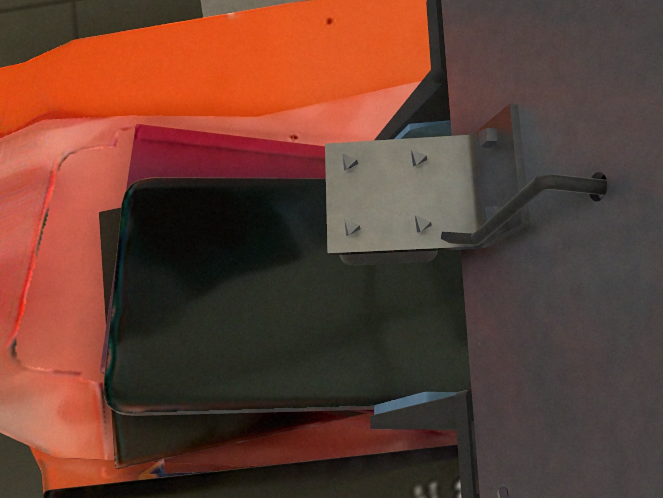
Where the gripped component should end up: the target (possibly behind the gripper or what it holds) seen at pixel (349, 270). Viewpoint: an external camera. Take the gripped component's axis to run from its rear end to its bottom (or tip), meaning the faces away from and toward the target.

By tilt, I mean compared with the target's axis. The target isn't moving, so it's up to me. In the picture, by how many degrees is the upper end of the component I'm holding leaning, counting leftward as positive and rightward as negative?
3°
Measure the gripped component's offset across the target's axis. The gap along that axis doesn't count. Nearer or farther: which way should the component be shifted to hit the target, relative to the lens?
Farther
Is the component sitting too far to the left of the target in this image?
Yes
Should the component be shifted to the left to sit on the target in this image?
No
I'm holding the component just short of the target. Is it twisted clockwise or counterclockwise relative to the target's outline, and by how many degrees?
Counterclockwise, 9 degrees.
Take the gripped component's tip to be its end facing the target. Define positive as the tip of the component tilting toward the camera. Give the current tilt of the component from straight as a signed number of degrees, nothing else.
-2
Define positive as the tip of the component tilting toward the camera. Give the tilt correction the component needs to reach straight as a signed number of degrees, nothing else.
2
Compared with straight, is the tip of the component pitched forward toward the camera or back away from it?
The tip is pitched back away from the camera.
